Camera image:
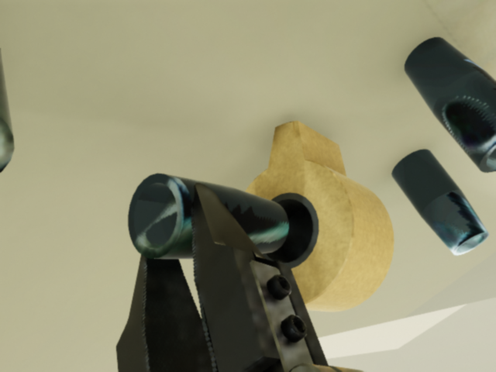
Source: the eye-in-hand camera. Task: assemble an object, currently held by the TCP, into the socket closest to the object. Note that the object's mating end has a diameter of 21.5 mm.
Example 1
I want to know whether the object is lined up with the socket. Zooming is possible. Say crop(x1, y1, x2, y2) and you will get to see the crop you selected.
crop(140, 80, 370, 310)
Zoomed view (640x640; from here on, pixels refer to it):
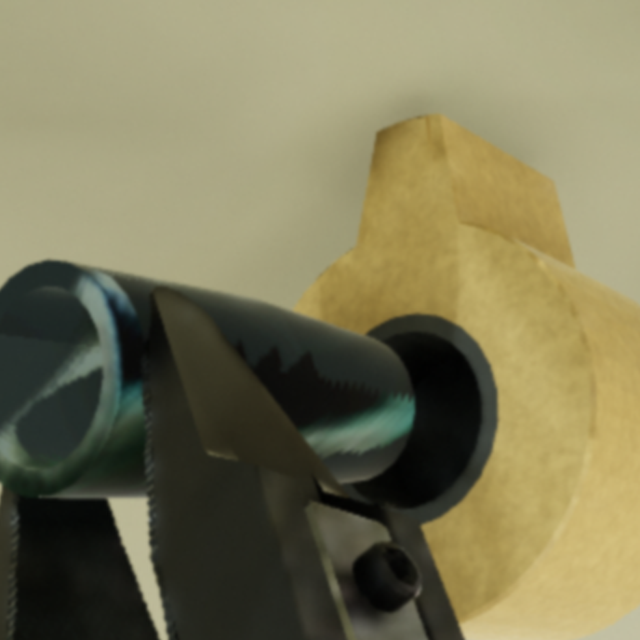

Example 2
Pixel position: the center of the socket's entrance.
x=404, y=419

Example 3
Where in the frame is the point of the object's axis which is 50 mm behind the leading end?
x=55, y=379

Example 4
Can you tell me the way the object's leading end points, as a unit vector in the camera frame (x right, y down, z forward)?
[0.63, 0.12, 0.77]

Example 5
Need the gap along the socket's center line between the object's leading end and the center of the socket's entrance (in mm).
7.8 mm

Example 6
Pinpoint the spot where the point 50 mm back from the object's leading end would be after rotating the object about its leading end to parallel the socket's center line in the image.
x=55, y=323

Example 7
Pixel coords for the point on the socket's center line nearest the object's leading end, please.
x=369, y=408

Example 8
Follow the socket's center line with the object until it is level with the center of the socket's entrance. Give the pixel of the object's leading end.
x=389, y=418

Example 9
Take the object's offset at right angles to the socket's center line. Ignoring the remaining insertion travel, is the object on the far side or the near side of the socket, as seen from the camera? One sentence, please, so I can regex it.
It is on the far side.

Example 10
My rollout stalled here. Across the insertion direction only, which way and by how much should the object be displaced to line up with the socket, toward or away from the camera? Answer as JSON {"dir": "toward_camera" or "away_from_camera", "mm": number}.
{"dir": "toward_camera", "mm": 2.4}

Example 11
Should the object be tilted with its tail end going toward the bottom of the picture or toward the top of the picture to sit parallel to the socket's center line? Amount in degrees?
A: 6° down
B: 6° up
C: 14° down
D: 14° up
B

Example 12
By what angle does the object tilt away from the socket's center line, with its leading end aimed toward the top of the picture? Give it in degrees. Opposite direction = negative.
6

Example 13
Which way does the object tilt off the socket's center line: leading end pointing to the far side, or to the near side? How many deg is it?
Far side, 2°

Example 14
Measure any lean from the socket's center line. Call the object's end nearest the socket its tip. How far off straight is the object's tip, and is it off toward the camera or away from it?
2°, away from the camera
